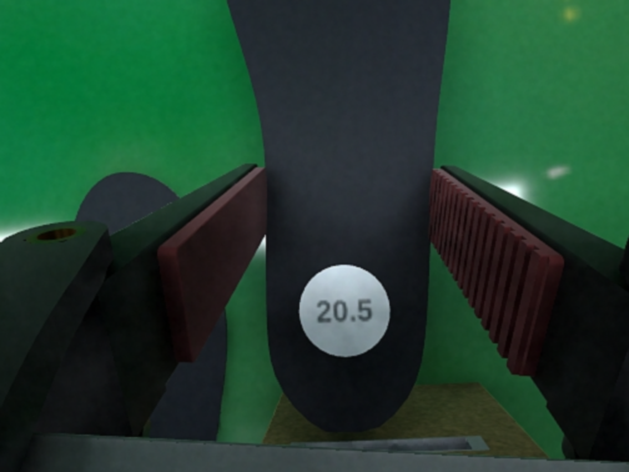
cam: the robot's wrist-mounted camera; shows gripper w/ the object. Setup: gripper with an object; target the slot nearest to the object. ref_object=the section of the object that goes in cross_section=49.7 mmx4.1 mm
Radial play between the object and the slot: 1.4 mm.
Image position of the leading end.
(350, 428)
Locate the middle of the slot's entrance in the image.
(385, 446)
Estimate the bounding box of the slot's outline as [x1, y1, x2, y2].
[303, 437, 472, 454]
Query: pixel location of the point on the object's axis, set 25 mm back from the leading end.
(345, 354)
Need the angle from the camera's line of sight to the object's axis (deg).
62
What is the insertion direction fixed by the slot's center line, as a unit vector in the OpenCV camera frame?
[0.07, 1.00, -0.01]
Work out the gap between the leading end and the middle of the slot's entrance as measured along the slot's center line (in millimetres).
3.6
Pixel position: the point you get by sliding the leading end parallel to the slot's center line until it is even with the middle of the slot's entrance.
(351, 439)
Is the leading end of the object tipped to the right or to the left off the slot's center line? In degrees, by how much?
0 deg
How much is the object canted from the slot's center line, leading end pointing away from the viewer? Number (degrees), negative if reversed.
1
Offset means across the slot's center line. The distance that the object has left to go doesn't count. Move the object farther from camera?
No
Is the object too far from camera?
Yes
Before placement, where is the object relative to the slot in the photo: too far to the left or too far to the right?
It's too far to the left.
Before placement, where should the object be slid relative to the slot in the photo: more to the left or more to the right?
It should be slid more to the right.
